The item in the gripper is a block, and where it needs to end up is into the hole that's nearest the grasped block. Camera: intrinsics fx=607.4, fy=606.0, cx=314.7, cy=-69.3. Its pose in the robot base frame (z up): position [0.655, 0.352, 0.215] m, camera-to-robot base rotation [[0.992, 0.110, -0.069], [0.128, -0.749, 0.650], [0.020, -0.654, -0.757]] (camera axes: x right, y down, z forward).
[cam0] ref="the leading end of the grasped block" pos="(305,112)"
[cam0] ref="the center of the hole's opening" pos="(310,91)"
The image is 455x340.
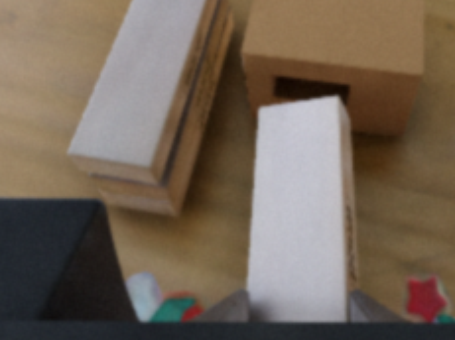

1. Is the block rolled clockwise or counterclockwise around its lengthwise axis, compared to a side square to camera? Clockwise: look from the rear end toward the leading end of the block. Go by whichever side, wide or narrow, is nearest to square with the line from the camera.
Counterclockwise
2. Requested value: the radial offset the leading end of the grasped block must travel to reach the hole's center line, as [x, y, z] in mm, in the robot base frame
[-0.1, 0.0, -14.1]
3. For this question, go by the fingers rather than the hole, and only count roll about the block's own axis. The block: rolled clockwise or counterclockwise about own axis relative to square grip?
Counterclockwise
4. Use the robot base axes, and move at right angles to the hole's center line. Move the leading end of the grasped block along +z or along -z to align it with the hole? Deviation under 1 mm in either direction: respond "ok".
-z
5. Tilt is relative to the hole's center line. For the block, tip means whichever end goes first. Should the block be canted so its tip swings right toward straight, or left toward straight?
Right
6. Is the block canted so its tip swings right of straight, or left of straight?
Left
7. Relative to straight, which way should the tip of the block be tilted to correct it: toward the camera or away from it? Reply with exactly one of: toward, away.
toward
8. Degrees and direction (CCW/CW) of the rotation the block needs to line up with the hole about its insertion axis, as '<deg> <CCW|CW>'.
16.7 CW
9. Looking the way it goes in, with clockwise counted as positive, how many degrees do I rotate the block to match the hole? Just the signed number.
+16.7
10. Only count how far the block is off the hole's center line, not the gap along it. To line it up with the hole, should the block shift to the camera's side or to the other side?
the other side
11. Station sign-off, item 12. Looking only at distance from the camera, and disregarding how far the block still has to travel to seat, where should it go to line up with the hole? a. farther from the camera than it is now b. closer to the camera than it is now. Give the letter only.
a
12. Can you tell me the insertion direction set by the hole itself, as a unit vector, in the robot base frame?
[0.00, 1.00, 0.00]
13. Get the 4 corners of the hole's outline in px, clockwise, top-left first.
(270,74), (350,85), (347,106), (272,96)
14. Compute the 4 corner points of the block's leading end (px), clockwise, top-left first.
(258,106), (339,94), (350,118), (273,129)
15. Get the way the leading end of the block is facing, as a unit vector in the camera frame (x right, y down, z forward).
[-0.01, -0.69, 0.72]
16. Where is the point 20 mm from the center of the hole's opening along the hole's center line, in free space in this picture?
(301,150)
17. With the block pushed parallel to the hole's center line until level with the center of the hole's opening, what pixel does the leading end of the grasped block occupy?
(311,70)
